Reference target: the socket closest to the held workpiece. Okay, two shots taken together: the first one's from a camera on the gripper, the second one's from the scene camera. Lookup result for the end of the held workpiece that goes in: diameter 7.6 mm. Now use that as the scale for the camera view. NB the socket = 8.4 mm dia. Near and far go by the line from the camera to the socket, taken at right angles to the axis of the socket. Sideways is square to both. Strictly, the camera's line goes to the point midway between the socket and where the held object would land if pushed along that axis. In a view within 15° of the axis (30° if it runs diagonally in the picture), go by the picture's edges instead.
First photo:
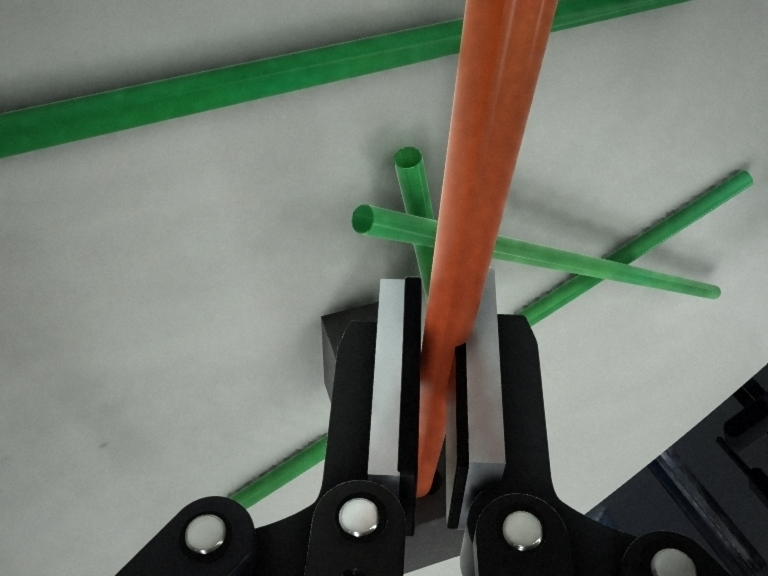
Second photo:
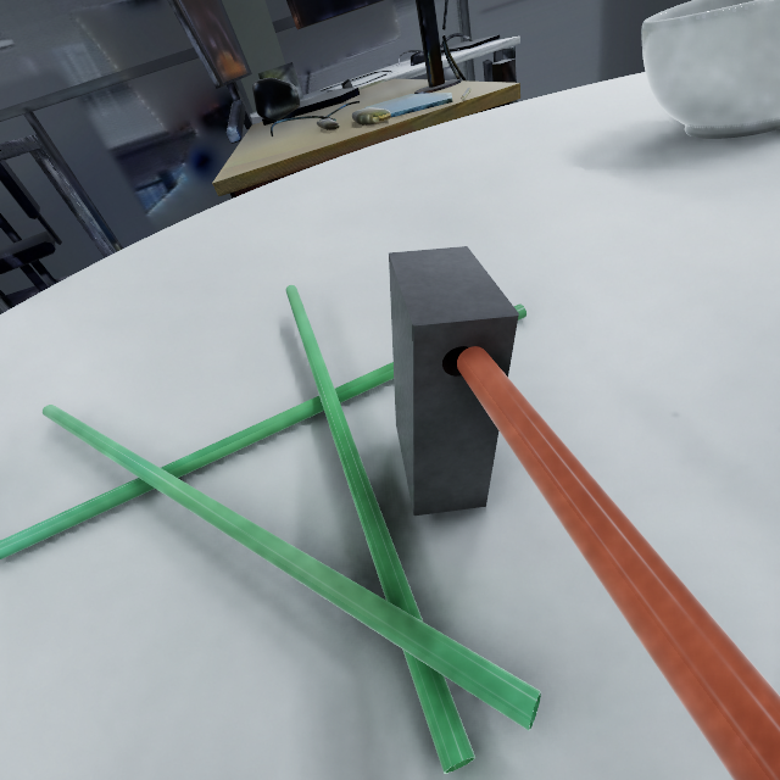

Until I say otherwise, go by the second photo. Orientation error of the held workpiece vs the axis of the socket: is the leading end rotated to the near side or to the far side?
Far side

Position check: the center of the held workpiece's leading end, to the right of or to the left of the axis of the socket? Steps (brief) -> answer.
Leading end at (472, 361), socket at (459, 361)
Gap along the axis ≈ 0.8 mm
Pushed straight in, it lands at (471, 359)
Its miss has a component of 11.3 px right
Scale that way ≈ 4.37 px/mm
Offset = 11.3 / 4.37 = 2.6 mm
Answer: Right

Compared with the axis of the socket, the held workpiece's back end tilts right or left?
Right

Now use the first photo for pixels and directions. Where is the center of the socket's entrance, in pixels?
(426, 480)

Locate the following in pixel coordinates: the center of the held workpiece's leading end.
(417, 482)

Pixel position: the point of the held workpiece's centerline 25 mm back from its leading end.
(422, 457)

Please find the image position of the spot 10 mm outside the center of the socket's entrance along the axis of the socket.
(429, 465)

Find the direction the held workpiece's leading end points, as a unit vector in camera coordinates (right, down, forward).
[-0.01, 0.46, 0.89]

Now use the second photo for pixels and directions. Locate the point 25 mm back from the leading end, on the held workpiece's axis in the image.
(520, 424)

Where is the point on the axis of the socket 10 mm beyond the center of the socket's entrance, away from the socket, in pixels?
(471, 387)

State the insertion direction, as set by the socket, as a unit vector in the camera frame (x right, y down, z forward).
[-0.12, -0.62, 0.78]

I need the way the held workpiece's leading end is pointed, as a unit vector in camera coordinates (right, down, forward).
[-0.18, -0.51, 0.84]

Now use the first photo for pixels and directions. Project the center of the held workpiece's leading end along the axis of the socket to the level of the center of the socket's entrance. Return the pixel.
(417, 484)
